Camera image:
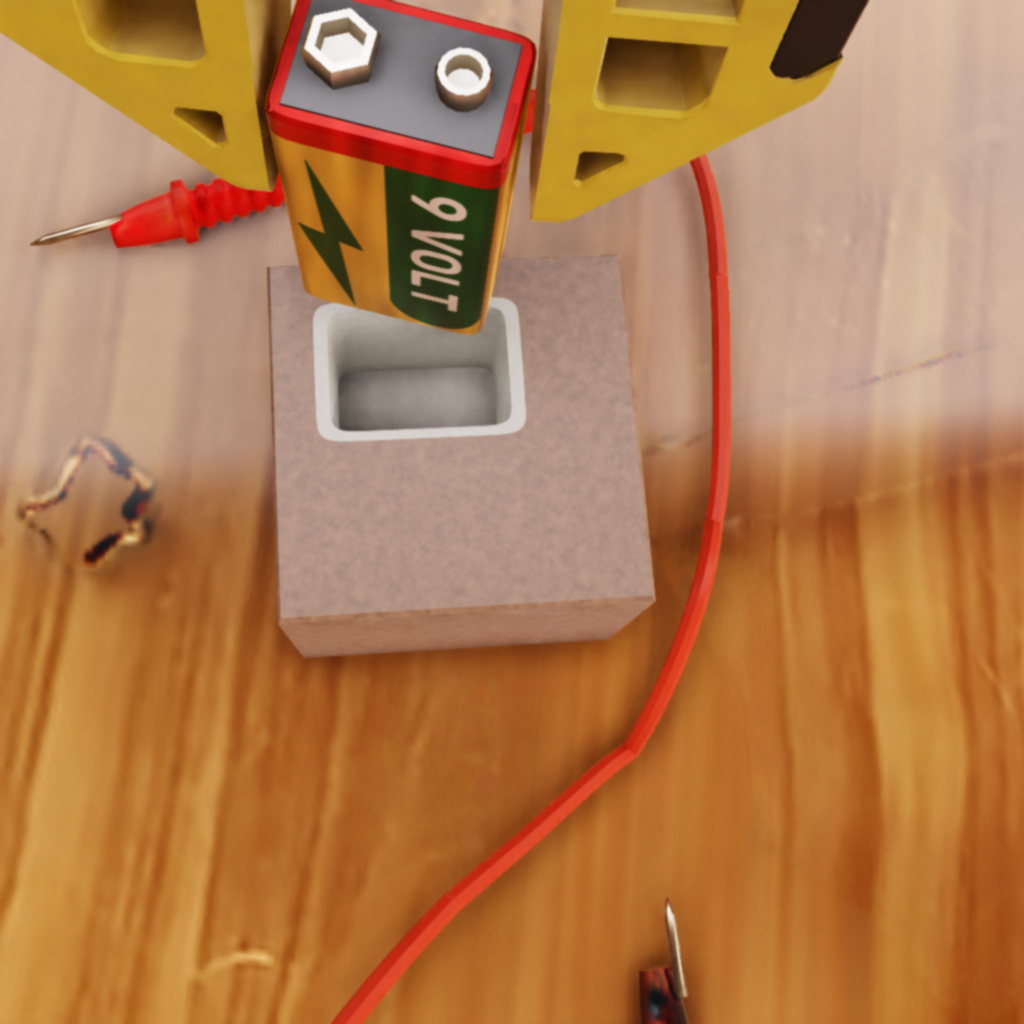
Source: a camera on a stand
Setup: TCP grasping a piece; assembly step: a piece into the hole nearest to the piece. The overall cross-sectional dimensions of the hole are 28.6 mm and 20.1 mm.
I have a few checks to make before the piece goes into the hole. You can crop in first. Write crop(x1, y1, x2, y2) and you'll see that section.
crop(60, 0, 670, 610)
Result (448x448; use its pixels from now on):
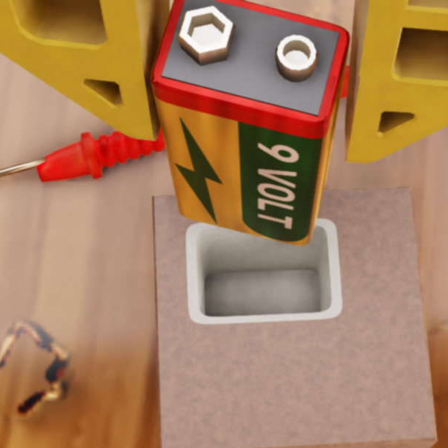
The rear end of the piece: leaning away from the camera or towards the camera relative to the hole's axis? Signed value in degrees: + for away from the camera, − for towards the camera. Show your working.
If it were straight, the piece would be seen about 24° from end-on
It's seen about 24° from end-on
Its rear end leans 24 - 24 = 0°
Answer: 0
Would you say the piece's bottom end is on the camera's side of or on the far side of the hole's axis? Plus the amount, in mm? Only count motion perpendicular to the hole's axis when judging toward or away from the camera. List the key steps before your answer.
Lower end at [253, 193], hole at [263, 270]
Gap along the axis ≈ 33.3 mm
Pushed straight in, it lands at [254, 258]
Its miss has a component of 12.0 px away from the camera
Scale that way ≈ 4.37 px/mm
Offset = 12.0 / 4.37 = 2.7 mm
Answer: far side, 2.7 mm
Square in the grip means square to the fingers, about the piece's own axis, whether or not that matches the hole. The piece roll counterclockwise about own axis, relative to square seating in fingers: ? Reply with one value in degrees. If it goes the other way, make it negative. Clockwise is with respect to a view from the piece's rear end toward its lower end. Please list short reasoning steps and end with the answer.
Across its lower end, its midline runs from [187, 177] to [318, 210]
Square in the fingers, that would run from [185, 187] to [320, 199]
So it's rolled about 10° clockwise
Answer: -10
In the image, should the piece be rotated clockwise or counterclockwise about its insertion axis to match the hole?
counterclockwise
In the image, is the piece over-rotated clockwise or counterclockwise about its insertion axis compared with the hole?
clockwise
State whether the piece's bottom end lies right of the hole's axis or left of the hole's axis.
left
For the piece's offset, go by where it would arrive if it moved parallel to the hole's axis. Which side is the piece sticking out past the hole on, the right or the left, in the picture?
left
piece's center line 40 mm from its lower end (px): [251, 75]
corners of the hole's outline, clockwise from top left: [195, 229], [326, 224], [332, 311], [199, 317]
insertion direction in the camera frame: [-0.08, 0.22, 0.97]
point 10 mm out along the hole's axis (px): [264, 253]
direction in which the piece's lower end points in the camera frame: [-0.08, 0.21, 0.97]
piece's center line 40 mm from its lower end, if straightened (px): [251, 72]
